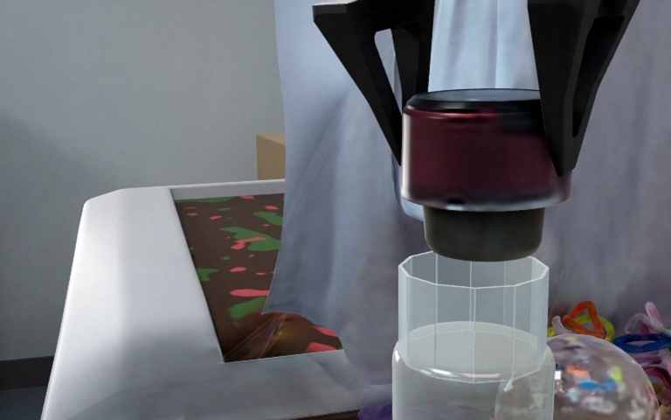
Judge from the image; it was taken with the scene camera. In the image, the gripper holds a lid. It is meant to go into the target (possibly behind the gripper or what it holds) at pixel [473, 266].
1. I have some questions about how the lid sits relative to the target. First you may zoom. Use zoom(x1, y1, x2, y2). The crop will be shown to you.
zoom(320, 0, 610, 290)
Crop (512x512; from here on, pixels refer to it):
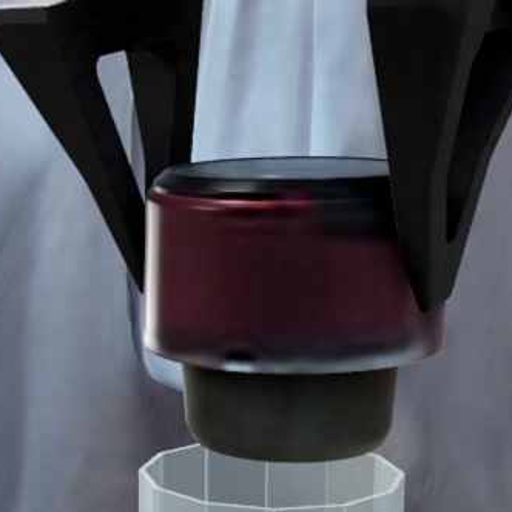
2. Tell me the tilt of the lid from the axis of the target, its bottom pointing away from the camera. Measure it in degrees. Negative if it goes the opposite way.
0
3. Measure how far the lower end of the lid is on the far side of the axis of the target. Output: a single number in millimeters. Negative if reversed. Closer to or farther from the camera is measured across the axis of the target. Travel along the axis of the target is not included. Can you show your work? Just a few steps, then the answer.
Bottom at (287, 439), target at (270, 471)
Gap along the axis ≈ 5.8 mm
Pushed straight in, it lands at (286, 462)
Its miss has a component of 9.2 px away from the camera
Scale that way ≈ 1.12 px/mm
Offset = 9.2 / 1.12 = 8.2 mm
Answer: 8.2
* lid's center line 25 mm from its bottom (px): (289, 337)
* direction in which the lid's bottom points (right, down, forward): [0.02, 0.98, 0.21]
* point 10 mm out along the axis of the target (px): (271, 430)
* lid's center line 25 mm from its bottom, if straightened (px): (288, 336)
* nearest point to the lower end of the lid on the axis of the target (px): (271, 447)
